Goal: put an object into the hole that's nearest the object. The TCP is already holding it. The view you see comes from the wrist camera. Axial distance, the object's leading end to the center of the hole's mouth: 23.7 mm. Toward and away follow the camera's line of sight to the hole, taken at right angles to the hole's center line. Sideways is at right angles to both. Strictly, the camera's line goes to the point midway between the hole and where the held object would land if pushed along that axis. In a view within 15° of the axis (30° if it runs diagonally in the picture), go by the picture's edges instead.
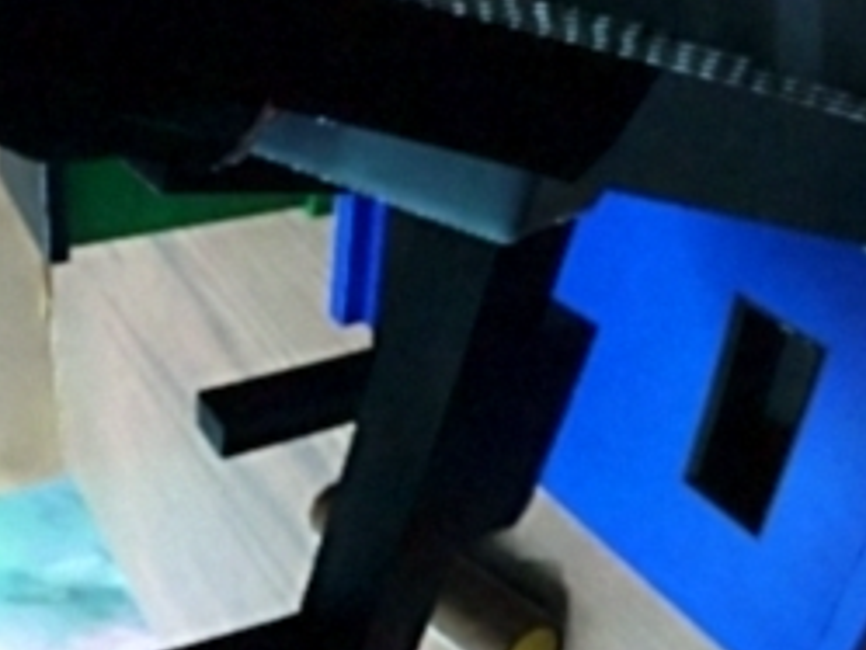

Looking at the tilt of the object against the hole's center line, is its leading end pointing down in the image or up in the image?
down

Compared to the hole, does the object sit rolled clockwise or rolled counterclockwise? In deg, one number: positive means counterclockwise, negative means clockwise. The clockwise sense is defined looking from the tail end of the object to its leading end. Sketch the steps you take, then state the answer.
Across its leading end, its midline runs from (502, 494) to (574, 302)
Matched to the hole, that would run from (502, 494) to (573, 302)
So it's rolled about 0°
Answer: 0

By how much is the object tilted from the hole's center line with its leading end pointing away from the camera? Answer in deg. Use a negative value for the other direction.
14
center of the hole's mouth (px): (749, 421)
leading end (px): (537, 403)
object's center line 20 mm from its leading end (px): (359, 442)
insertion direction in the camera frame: [0.84, -0.14, 0.52]
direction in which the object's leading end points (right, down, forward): [0.73, 0.02, 0.68]
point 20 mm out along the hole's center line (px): (602, 488)
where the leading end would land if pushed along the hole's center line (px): (719, 336)
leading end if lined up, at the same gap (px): (571, 501)
